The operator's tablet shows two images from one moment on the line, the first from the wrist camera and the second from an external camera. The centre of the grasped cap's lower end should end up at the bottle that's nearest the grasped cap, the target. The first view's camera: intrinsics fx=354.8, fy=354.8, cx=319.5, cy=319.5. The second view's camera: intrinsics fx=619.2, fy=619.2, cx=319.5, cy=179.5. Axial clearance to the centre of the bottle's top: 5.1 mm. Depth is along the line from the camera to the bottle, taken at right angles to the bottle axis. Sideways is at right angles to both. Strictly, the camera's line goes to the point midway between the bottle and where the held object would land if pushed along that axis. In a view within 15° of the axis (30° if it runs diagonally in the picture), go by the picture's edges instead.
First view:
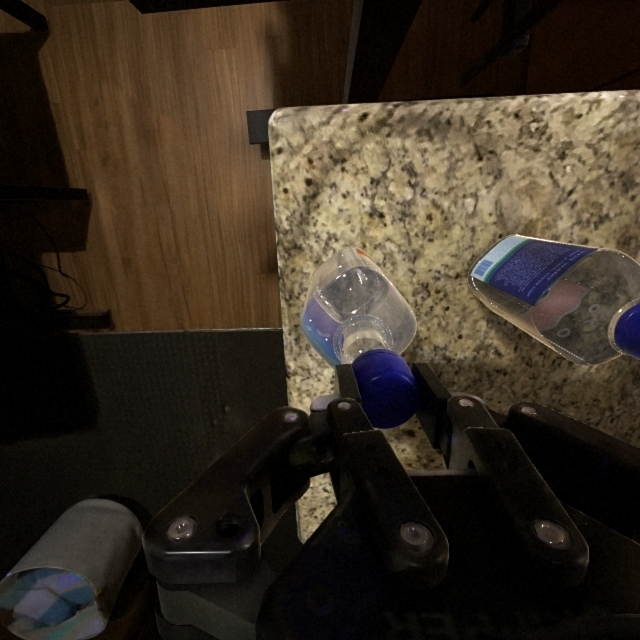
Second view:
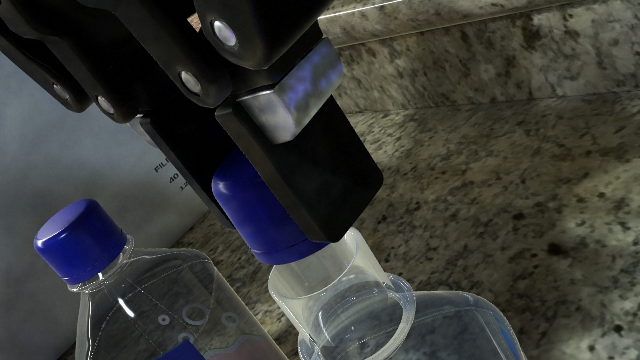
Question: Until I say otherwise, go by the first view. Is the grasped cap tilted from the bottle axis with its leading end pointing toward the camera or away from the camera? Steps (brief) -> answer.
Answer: If it were straight, the grasped cap would be seen about 28° from end-on
It's seen about 31° from end-on
Its back end leans 31 - 28 = 3° away from the camera, so its leading end points toward the camera
Answer: toward
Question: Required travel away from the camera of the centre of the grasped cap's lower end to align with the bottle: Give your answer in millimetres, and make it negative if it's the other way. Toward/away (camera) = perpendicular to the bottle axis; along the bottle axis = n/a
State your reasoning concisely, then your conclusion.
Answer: The first view: leading end at (377, 377), bottle at (366, 358)
The second view: leading end at (309, 222), bottle at (314, 262)
Let g be the gap along the axis, d the offset away from the first view's camera, and s the offset to the right in the first view
s ≈ 3.1 mm
In the first view it looks 9.9 mm out along the axis: 0.42 g + 0.91 d - 0.02 s = 9.9
In the second view it looks 8.6 mm out along the axis: 0.84 g + 0.36 d + 0.4 s = 8.6
Solving: g = 5.1 mm, d = 8.6 mm
Answer: -8.6
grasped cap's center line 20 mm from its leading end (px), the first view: (386, 400)
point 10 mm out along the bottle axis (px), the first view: (368, 367)
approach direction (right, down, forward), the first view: [0.03, -0.30, 0.95]
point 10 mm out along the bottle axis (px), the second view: (293, 231)
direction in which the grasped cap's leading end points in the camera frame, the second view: [0.48, 0.79, 0.39]
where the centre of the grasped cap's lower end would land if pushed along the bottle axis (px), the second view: (319, 237)
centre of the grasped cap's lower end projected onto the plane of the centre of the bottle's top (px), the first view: (376, 372)
